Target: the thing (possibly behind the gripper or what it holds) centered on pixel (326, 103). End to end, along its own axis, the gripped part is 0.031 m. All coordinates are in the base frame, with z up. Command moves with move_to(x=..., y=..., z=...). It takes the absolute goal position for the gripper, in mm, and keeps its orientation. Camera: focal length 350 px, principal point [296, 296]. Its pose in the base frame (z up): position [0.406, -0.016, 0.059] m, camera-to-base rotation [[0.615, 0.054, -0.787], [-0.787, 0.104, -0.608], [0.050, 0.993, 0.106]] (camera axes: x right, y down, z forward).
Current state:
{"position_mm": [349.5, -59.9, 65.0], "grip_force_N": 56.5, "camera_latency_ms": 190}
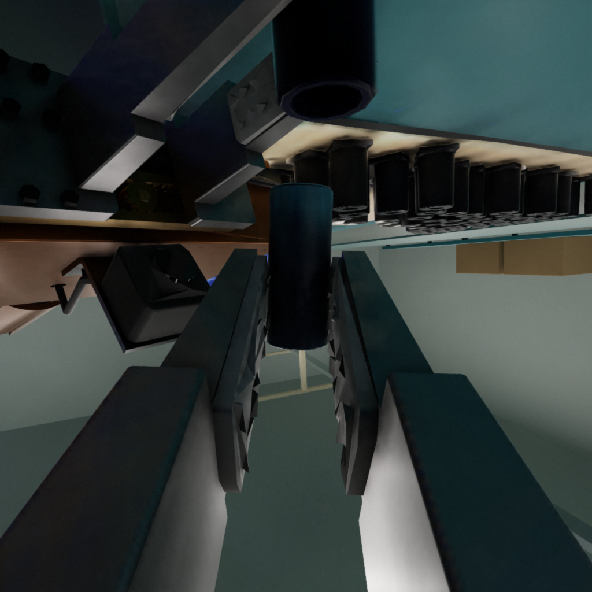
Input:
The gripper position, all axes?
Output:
[349.5, -59.9, 65.0]
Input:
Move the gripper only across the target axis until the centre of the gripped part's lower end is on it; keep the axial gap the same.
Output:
move_to(x=353.0, y=-64.2, z=65.0)
